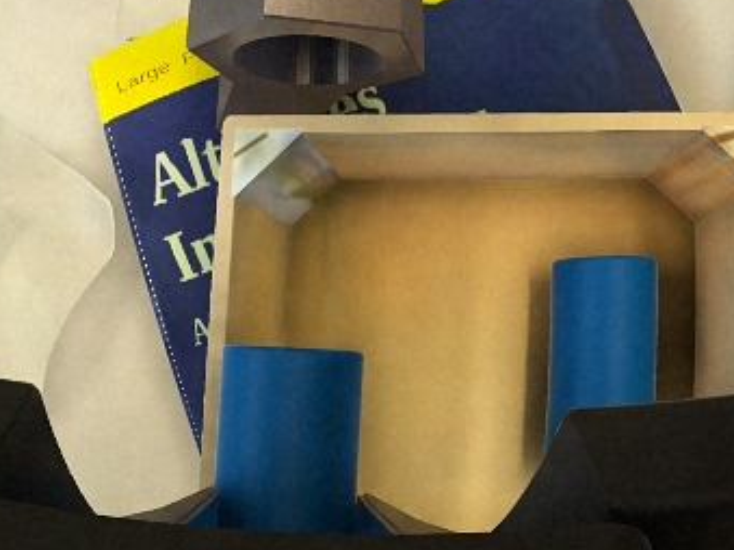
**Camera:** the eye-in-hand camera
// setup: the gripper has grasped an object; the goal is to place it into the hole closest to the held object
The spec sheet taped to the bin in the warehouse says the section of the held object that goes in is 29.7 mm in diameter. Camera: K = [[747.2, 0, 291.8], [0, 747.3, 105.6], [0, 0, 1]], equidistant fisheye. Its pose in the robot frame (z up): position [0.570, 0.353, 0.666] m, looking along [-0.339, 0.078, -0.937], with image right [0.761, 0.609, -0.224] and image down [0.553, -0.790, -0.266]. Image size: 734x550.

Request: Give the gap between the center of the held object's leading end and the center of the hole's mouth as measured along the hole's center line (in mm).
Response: 61.5 mm
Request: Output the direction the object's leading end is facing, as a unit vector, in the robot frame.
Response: [-0.59, 0.80, -0.07]
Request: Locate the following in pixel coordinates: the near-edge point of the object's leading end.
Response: (293, 347)
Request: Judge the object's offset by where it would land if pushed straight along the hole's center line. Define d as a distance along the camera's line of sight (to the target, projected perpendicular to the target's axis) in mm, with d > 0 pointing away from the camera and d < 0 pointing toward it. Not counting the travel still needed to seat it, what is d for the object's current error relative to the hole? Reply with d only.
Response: 2.3
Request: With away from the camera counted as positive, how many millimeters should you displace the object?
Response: -2.3 mm
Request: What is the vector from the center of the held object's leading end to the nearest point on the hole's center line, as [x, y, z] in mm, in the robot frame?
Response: [0.8, 0.6, 2.1]
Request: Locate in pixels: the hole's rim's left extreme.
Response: (231, 59)
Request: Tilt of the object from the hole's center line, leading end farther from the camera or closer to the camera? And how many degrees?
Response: farther, 4.0 deg
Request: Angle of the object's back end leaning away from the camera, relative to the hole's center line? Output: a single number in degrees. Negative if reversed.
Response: -4.0
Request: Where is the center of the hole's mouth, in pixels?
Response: (308, 62)
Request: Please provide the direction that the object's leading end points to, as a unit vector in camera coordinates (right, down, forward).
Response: [0.05, -0.94, 0.33]
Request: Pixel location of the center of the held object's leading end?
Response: (293, 348)
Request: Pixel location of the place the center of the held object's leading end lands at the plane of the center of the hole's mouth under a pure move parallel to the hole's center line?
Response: (305, 65)
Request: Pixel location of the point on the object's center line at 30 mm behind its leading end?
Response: (285, 488)
